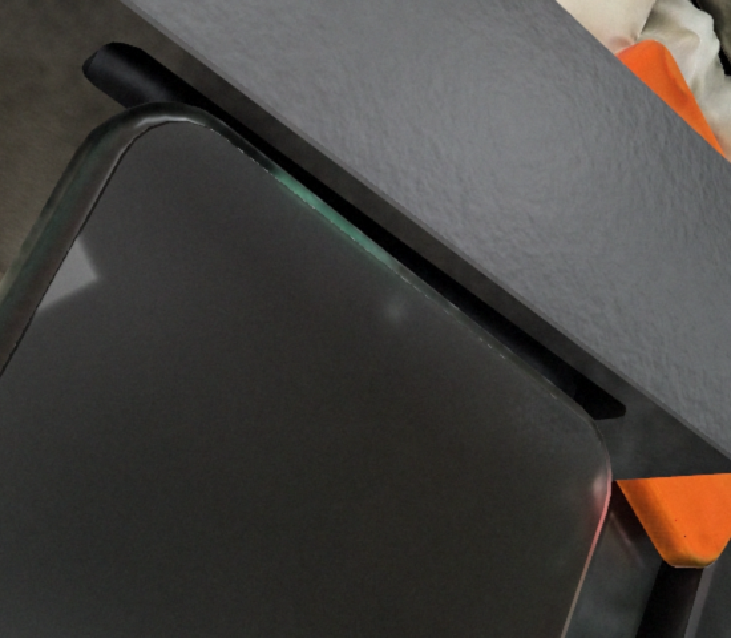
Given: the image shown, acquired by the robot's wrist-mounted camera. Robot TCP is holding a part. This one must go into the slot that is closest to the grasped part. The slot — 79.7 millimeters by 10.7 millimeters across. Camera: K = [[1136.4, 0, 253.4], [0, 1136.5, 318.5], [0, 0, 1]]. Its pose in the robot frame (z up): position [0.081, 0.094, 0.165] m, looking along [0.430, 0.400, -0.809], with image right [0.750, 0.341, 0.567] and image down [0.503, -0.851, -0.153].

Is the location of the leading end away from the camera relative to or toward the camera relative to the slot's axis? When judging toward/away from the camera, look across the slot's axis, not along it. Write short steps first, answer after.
Leading end at x=402, y=278, slot at x=381, y=258
Gap along the axis ≈ 2.3 mm
Pushed straight in, it lands at x=408, y=261
Its miss has a component of 6.5 px toward the camera
Scale that way ≈ 4.25 px/mm
Offset = 6.5 / 4.25 = 1.5 mm
=> Toward
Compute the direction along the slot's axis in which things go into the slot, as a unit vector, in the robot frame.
[0.00, 1.00, 0.00]
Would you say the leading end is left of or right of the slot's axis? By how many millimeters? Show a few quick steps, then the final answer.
Leading end at x=402, y=278, slot at x=381, y=258
Gap along the axis ≈ 2.3 mm
Pushed straight in, it lands at x=408, y=261
Its miss has a component of 26.6 px right
Scale that way ≈ 8.83 px/mm
Offset = 26.6 / 8.83 = 3.0 mm
=> Right, 3.0 mm
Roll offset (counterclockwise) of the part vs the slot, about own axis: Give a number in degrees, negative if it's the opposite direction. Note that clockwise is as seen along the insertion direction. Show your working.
Across its leading end, its midline runs from x=168, y=93 to x=589, y=424
Matched to the slot, that would run from x=163, y=96 to x=596, y=424
So it's rolled about 2° clockwise
=> -2
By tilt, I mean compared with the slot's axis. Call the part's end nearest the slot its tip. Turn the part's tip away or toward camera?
away
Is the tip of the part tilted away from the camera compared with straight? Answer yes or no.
no
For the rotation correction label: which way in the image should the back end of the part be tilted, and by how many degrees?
Right, 4°
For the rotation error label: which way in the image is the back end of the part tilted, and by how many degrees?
Left, 4°
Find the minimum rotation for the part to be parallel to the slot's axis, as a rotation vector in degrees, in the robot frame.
[-5, 0, 1]
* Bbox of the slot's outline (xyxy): [85, 43, 616, 418]
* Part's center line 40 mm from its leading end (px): x=257, y=611
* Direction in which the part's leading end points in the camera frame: [0.41, -0.85, 0.33]
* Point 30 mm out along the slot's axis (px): x=295, y=498
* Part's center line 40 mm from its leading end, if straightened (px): x=285, y=618
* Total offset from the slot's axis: 3.4 mm
